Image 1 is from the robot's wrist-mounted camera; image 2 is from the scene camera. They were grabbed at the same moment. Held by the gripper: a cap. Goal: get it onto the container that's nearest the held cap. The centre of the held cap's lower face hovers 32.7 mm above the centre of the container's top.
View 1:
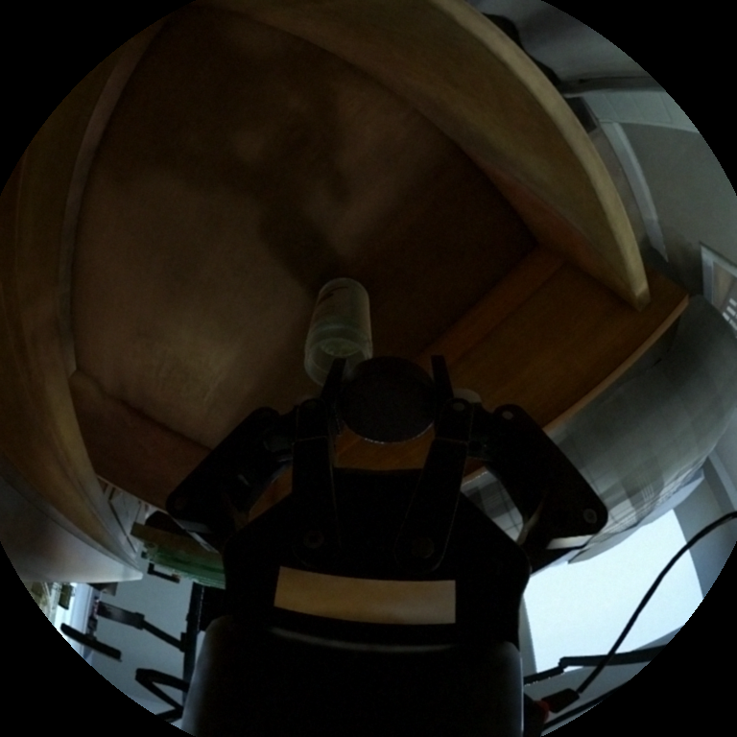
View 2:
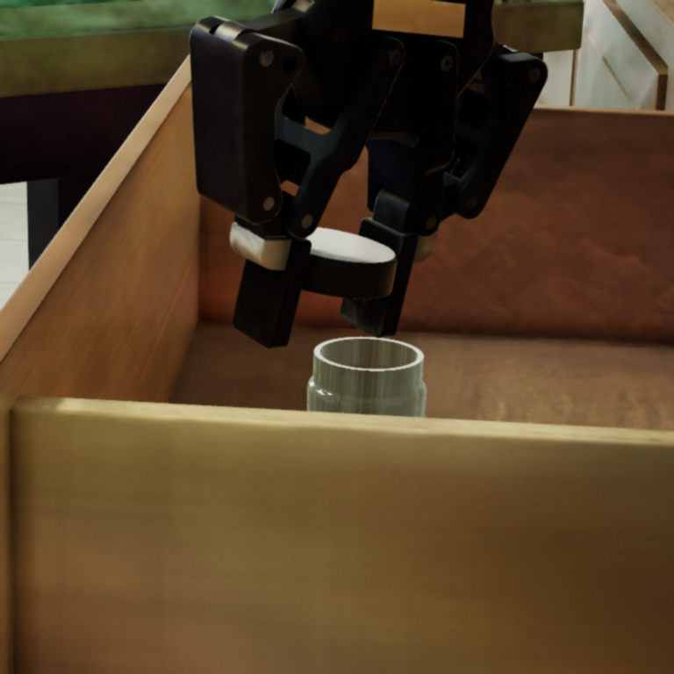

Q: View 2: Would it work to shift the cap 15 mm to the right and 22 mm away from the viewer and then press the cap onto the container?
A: No. Swing the cap's tail end 8.5° to the left, pivoting on its leading end. Then make that move, and slide it straight on.
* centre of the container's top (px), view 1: [337, 365]
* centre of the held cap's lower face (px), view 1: [388, 394]
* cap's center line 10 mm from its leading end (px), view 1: [387, 409]
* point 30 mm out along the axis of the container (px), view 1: [335, 404]
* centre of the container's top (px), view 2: [368, 353]
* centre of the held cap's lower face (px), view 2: [326, 278]
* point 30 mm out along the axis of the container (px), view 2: [372, 270]
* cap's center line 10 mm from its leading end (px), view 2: [332, 249]
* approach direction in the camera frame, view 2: [-0.04, 0.95, 0.30]
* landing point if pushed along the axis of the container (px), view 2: [323, 371]
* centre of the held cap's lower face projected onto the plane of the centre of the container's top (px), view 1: [382, 353]
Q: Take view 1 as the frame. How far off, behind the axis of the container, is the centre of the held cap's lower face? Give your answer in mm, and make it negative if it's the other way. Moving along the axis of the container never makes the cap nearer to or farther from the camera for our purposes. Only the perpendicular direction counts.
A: -8
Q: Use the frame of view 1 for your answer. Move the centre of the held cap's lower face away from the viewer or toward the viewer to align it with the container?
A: away
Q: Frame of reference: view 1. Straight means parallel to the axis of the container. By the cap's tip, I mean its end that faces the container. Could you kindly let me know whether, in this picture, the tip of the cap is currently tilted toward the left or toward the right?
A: The tip is tilted toward the right.
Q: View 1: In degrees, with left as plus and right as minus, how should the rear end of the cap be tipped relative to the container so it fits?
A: -7.6°
